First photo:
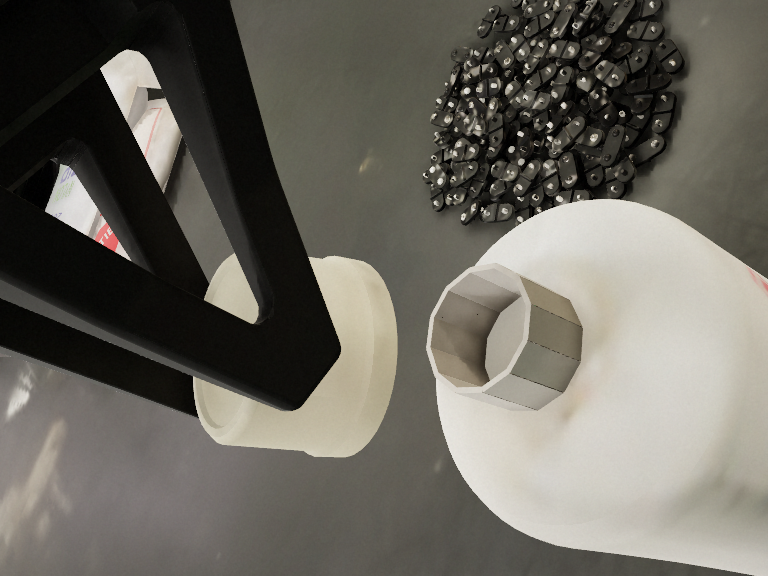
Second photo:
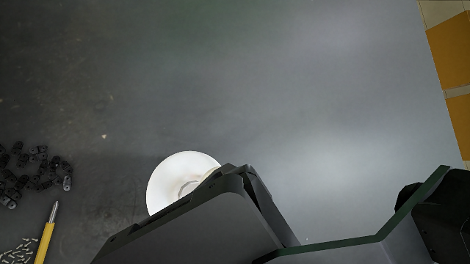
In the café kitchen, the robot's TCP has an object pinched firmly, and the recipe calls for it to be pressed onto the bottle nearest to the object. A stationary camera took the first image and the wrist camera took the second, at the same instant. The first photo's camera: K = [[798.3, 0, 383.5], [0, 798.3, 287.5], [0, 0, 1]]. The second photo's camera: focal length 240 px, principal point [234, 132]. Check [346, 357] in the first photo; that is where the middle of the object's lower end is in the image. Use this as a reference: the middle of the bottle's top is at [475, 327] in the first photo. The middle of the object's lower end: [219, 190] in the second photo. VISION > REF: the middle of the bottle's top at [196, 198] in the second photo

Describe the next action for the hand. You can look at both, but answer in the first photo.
Tilt the object's back end 10° up in the image and 8° closer to the camera, pivoting on its leading end. Shift the object 16 mm up in the image and 6 mm farther from the camera. Then guide it straight on.
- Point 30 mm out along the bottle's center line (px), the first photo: [384, 291]
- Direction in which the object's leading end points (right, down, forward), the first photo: [0.84, 0.15, 0.52]
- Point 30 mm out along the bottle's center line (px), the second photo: [202, 203]
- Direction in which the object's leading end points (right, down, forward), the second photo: [-0.50, 0.06, 0.87]
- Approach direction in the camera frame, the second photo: [-0.31, 0.14, 0.94]
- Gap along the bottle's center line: 38 mm
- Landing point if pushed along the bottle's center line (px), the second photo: [209, 186]
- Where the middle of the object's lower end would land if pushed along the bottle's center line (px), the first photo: [470, 396]
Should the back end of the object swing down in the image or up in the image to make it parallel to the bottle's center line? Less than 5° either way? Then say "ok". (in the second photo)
ok
